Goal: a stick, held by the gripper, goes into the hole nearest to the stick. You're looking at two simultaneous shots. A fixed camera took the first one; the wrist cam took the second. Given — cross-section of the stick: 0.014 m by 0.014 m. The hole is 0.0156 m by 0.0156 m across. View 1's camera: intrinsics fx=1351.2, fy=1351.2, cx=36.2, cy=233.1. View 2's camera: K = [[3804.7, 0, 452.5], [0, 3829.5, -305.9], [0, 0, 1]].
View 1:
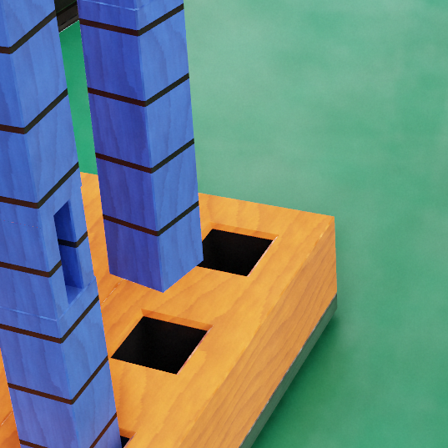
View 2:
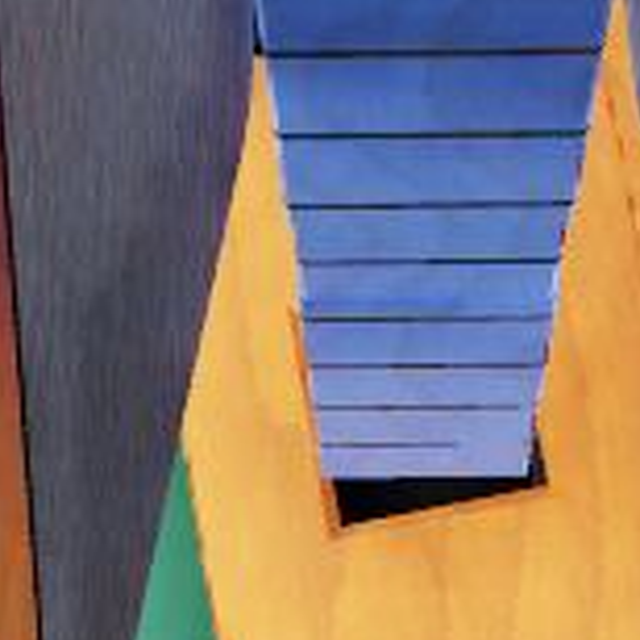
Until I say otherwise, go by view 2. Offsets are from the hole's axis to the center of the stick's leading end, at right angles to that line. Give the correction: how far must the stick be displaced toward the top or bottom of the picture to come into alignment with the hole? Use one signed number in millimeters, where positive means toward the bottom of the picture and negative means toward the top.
-2 mm
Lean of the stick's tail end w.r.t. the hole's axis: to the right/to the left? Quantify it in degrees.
right, 1 degree
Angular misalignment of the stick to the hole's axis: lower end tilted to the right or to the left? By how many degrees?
left, 1 degree
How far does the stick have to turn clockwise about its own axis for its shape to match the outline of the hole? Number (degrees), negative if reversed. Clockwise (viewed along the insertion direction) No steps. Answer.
-10
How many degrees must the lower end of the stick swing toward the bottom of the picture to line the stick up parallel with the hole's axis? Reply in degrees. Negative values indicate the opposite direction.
+2
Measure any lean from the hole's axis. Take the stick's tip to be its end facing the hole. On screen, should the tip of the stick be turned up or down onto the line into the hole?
down
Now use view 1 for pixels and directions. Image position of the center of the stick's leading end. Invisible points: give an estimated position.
[156, 267]
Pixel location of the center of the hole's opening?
[158, 340]
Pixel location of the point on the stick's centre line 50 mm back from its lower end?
[134, 43]
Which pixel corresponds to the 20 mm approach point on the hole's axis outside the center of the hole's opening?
[149, 263]
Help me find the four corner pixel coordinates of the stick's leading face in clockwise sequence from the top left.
[108, 274], [149, 242], [204, 260], [163, 294]
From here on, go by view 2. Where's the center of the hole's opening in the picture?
[425, 399]
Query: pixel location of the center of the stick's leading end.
[423, 374]
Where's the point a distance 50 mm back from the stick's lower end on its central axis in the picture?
[426, 216]
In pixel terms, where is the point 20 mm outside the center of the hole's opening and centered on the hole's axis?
[423, 336]
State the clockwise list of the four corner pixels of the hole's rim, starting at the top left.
[295, 312], [511, 269], [556, 487], [335, 532]
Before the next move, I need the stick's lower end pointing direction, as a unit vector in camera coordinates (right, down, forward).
[-0.01, 0.35, 0.94]
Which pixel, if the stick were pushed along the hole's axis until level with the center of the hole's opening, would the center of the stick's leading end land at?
[425, 427]
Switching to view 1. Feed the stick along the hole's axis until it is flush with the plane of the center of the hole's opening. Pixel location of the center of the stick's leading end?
[164, 335]
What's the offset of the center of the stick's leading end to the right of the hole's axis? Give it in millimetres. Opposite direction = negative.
+1
